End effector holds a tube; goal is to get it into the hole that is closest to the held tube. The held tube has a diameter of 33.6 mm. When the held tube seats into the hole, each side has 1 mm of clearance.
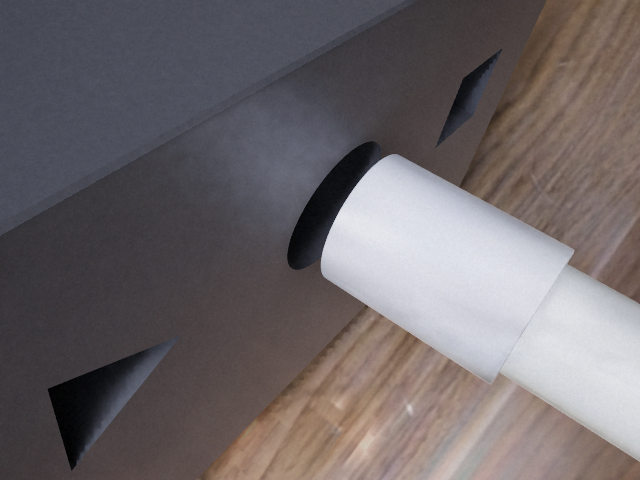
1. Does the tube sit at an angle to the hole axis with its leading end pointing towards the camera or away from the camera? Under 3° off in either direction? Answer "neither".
neither
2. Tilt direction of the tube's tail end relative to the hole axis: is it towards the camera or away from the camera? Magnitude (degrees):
2° towards
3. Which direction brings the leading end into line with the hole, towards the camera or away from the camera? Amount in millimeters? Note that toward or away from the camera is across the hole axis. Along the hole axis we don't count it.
2 mm towards
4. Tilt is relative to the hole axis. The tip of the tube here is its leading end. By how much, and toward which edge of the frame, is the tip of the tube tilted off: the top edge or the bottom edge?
3° toward the bottom edge
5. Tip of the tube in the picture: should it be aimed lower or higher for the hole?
higher
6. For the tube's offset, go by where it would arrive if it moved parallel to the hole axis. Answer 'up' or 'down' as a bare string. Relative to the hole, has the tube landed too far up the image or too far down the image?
up
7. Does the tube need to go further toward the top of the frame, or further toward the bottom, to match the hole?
Further toward the bottom
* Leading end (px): (362,217)
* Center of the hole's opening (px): (336,207)
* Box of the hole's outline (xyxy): [287, 141, 381, 269]
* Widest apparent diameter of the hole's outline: 152 px
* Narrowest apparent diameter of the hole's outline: 48 px
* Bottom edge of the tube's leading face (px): (325,278)
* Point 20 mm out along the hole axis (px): (405,254)
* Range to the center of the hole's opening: 15.0 cm
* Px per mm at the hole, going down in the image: 4.2
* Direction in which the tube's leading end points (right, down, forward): [-0.80, -0.50, 0.34]
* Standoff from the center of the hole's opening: 6 mm
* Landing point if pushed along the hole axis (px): (342,203)
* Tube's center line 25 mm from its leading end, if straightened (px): (451,277)
